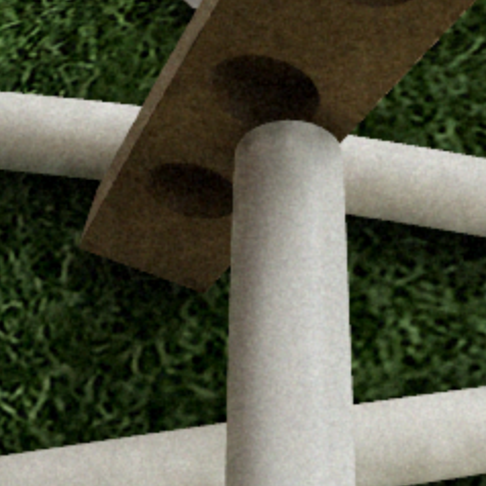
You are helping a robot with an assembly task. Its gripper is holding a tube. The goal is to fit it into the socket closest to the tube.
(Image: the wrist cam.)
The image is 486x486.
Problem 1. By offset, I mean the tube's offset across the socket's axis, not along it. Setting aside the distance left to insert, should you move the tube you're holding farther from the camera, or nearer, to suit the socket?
Nearer

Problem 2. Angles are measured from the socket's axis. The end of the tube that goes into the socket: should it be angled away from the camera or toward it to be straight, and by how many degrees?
Toward the camera, 8°

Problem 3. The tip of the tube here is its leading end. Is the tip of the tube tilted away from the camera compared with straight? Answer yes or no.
yes

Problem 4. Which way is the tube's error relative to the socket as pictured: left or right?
Right

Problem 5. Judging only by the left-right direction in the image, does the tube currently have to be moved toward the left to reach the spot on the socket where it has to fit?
Yes

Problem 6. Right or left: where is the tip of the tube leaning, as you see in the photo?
left

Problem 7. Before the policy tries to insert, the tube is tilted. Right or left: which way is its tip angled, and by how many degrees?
Left, 10 degrees

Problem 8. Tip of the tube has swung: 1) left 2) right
1
